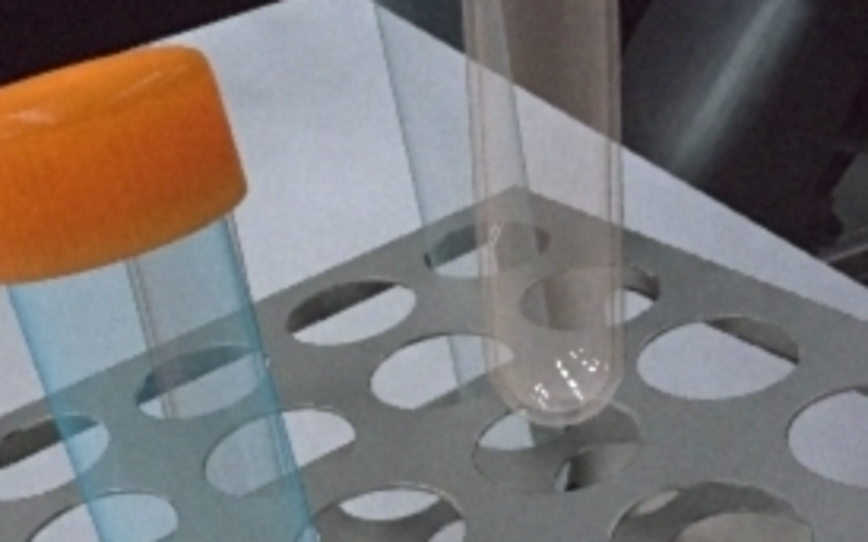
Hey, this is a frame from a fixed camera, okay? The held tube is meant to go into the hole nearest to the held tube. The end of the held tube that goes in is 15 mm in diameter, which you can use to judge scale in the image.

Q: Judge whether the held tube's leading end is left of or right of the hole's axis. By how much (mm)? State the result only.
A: 0 mm
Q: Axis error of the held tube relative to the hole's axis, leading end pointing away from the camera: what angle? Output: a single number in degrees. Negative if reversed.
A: -5
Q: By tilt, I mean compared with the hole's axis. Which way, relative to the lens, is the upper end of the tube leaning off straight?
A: Away from the lens
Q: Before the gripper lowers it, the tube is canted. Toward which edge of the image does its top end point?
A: Right
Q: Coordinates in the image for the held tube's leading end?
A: [556, 418]
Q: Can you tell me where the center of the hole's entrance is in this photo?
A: [556, 442]
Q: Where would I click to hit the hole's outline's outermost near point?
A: [565, 492]
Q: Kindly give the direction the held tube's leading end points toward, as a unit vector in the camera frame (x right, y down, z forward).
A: [0.09, 0.93, 0.35]
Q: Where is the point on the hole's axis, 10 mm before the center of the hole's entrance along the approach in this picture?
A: [543, 364]
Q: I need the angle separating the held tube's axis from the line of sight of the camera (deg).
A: 62°
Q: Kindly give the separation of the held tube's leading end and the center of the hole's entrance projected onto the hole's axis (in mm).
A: 3 mm
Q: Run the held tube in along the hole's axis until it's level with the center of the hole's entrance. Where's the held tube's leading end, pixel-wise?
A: [560, 439]
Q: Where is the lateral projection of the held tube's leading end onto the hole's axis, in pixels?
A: [553, 422]
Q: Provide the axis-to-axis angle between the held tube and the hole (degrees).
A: 8°
